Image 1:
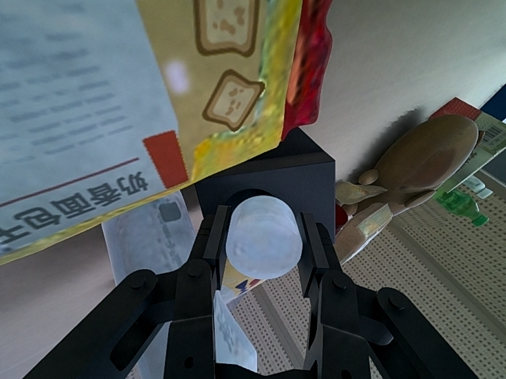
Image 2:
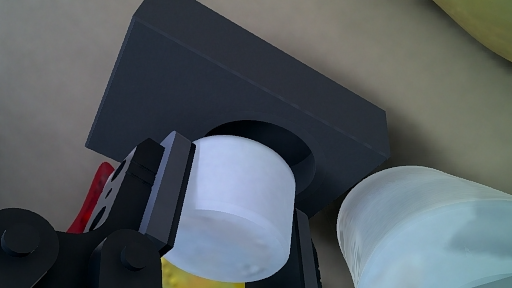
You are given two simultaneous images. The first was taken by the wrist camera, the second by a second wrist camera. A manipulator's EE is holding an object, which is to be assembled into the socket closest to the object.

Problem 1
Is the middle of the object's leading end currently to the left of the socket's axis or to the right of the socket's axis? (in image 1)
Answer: right
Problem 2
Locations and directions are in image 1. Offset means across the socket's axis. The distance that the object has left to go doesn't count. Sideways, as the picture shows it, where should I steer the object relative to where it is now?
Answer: Further left
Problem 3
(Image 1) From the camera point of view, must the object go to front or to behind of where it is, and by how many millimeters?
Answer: To behind, 0.7 mm
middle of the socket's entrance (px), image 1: [252, 217]
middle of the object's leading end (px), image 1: [262, 223]
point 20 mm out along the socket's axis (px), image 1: [252, 236]
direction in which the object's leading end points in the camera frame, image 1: [0.01, -0.40, 0.92]
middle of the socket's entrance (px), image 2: [255, 164]
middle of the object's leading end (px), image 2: [234, 178]
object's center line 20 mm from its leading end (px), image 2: [220, 234]
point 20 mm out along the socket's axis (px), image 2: [245, 215]
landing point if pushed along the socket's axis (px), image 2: [239, 157]
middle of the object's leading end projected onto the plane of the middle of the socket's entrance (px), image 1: [262, 216]
